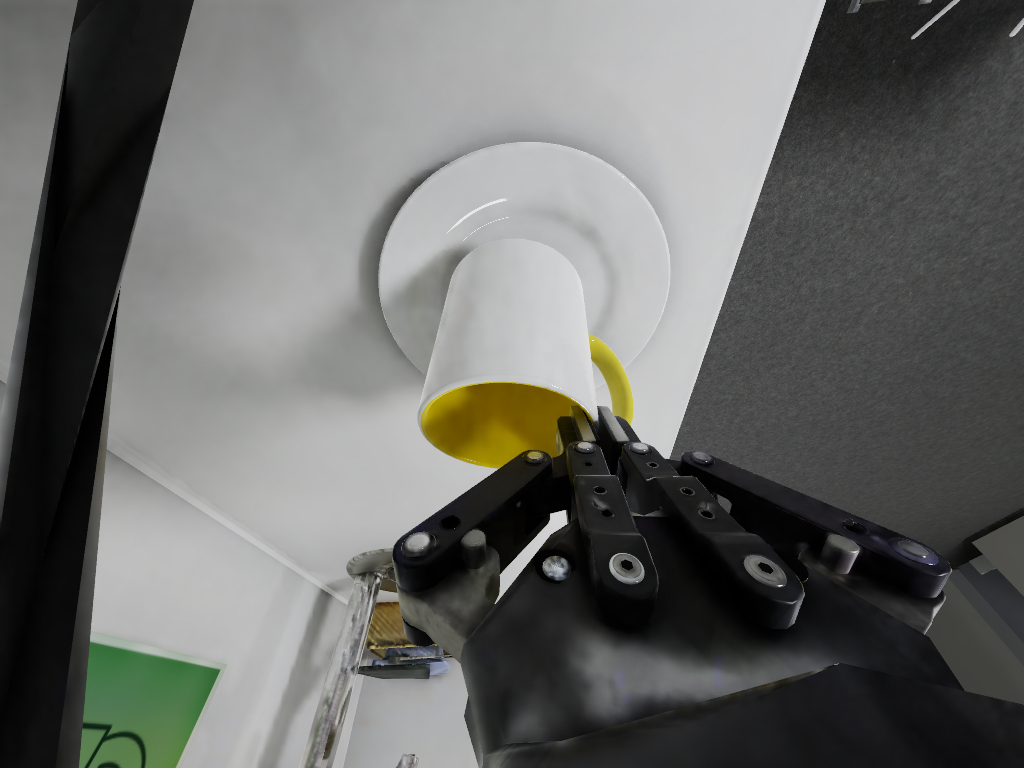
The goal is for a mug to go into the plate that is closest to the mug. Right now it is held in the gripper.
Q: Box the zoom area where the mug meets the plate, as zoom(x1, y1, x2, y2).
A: zoom(240, 0, 810, 570)
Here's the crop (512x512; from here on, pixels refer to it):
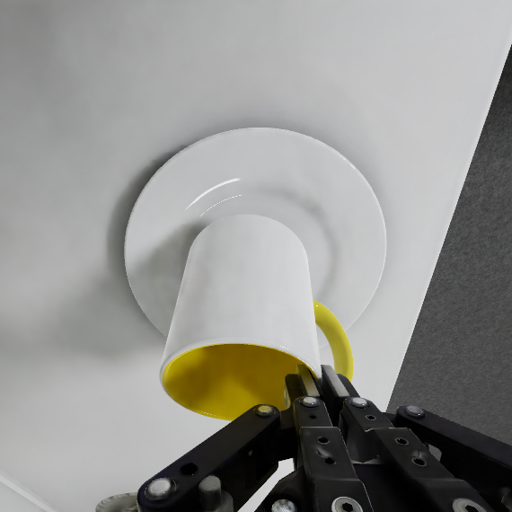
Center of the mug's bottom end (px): [247, 268]
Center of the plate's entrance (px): [255, 280]
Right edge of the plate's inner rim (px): [377, 271]
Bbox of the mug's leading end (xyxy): [189, 213, 306, 308]
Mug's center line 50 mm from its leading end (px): [244, 322]
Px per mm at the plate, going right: 1.3
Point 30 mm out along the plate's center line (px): [257, 304]
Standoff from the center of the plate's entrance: 7.2 mm
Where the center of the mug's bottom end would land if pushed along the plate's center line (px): [247, 263]
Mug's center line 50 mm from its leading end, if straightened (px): [249, 312]
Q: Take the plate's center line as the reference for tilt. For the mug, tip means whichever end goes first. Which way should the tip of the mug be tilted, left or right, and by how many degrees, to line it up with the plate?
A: Left, 4 degrees
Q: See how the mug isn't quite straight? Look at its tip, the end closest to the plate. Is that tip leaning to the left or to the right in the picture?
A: Right
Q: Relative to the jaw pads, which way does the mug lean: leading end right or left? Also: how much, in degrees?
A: Right, 2 degrees
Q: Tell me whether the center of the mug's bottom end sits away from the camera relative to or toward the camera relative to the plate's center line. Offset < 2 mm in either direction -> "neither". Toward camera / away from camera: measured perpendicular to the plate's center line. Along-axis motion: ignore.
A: Toward
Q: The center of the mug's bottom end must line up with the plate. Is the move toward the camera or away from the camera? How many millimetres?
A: Away, 14.9 mm
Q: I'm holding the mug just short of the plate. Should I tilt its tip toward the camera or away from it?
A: Away from the camera.
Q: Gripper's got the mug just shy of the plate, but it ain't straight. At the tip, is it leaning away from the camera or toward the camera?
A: Toward
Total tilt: 10 degrees
